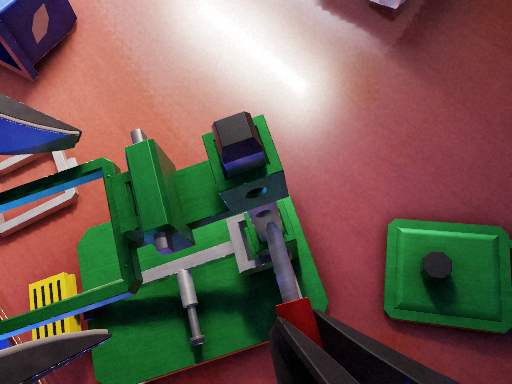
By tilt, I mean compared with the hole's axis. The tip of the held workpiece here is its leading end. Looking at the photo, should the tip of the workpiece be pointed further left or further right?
It should be pointed further left.

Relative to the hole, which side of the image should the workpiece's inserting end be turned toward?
Left

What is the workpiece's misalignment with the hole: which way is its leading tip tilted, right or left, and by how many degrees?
Right, 3 degrees

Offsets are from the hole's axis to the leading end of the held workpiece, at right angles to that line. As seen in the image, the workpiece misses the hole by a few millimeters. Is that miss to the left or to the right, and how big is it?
To the right, 1.7 mm

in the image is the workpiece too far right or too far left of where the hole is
too far right

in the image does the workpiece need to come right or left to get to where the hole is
left

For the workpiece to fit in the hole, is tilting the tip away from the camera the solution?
Yes
